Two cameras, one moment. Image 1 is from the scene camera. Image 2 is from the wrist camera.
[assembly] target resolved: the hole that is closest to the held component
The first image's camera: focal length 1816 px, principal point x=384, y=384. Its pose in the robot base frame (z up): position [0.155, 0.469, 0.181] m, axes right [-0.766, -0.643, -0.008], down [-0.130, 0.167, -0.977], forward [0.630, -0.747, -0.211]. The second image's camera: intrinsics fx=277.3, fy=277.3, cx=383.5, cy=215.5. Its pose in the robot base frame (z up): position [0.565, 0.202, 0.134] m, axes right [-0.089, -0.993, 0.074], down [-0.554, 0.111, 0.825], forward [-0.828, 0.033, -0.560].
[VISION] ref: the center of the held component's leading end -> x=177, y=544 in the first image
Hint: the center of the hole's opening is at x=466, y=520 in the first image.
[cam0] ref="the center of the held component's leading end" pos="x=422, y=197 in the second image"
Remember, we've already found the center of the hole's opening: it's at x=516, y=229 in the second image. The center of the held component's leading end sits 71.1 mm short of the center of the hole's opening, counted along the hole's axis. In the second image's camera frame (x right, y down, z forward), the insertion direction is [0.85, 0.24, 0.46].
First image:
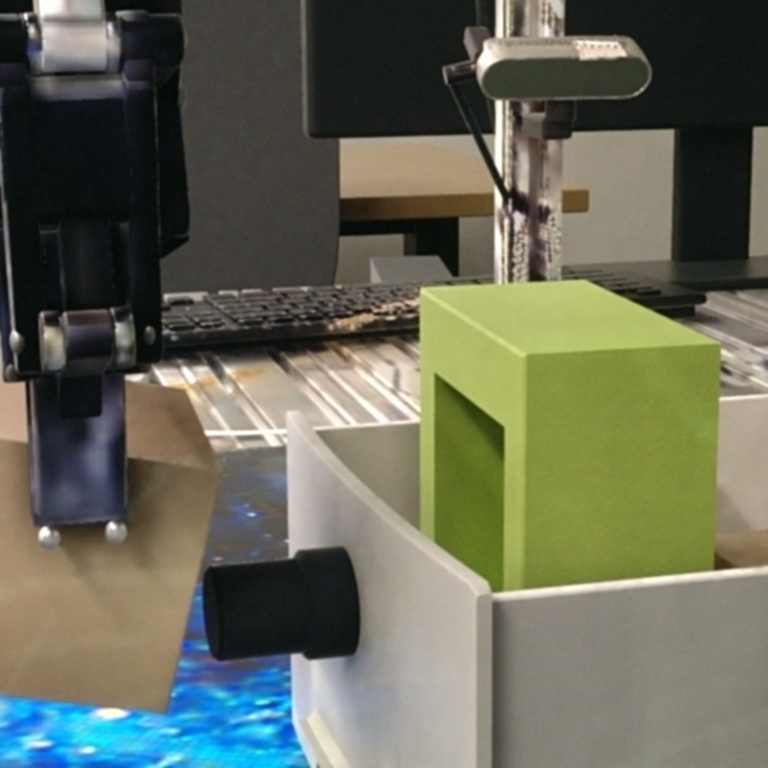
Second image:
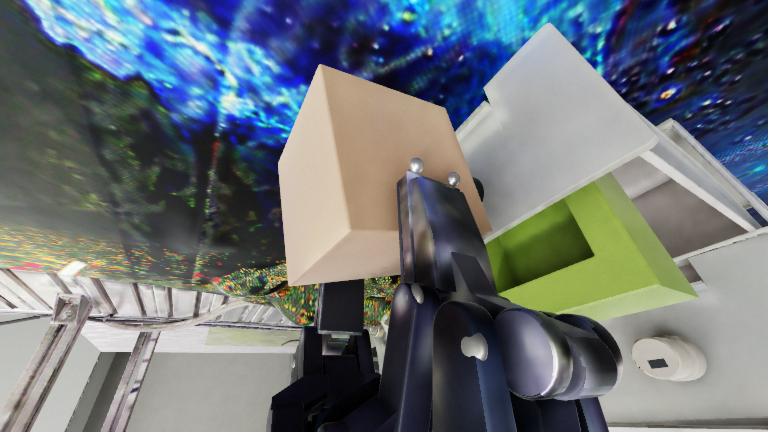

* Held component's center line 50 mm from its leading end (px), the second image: x=324, y=188

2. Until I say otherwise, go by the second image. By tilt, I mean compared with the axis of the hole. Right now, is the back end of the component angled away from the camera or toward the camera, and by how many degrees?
Toward the camera, 8 degrees
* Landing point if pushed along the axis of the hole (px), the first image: x=467, y=522
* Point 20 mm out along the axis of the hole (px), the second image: x=494, y=221

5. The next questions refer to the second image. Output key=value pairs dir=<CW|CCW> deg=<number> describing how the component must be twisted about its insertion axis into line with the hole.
dir=CCW deg=5

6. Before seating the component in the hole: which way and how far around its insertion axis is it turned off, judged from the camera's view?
clockwise 5°
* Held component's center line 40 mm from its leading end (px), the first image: x=7, y=522

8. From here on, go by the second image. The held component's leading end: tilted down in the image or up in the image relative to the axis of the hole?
Up

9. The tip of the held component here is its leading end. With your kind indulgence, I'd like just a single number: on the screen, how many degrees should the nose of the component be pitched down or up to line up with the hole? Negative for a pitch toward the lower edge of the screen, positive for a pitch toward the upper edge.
-10°
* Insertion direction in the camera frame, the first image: [0.97, -0.06, 0.23]
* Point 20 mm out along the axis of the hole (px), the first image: x=387, y=526
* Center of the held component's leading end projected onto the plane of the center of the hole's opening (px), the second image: x=516, y=229

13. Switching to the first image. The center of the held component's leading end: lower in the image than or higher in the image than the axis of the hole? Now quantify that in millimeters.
0 mm
